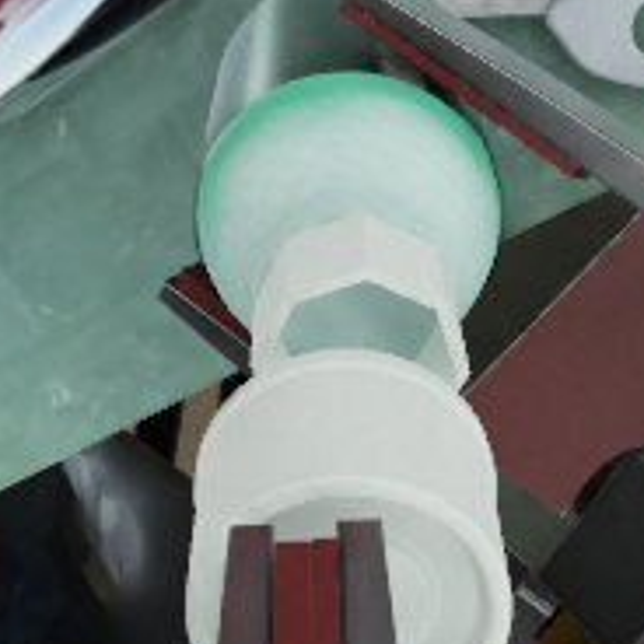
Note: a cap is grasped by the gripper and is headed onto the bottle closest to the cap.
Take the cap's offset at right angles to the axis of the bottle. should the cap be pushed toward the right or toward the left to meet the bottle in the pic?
toward the right
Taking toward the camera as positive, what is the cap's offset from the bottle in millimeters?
-1.8 mm
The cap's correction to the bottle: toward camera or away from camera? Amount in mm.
Toward camera, 1.8 mm.
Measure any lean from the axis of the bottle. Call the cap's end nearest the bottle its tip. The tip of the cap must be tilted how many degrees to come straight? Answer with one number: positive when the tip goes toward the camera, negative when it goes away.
+4.2°
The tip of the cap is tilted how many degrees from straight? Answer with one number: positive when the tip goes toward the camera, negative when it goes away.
-4.2°
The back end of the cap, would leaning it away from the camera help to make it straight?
Yes
